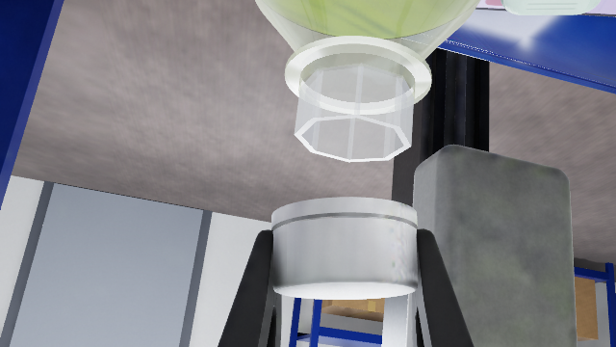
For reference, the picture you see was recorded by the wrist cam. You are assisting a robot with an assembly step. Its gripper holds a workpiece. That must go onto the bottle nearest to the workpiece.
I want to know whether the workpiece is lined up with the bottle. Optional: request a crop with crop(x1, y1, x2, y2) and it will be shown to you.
crop(190, 37, 500, 347)
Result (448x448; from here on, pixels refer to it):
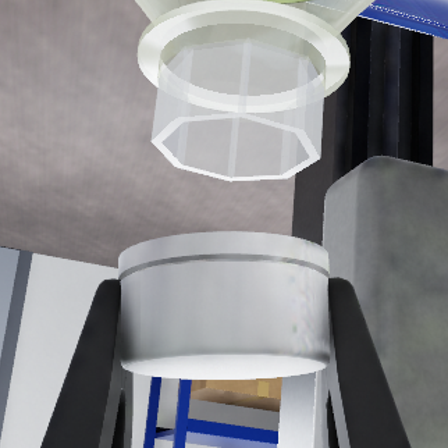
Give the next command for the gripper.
Tilt the workpiece's back end 6° left and 2° closer to the camera, pivoting on its leading end. Move the workpiece 7.6 mm closer to the camera. Then push it straight on.
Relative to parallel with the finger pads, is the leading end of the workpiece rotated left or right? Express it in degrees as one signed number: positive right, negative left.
-1
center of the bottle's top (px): [234, 149]
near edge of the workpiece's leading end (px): [225, 231]
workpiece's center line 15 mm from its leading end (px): [225, 362]
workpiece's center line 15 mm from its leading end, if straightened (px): [213, 360]
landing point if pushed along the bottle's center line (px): [231, 169]
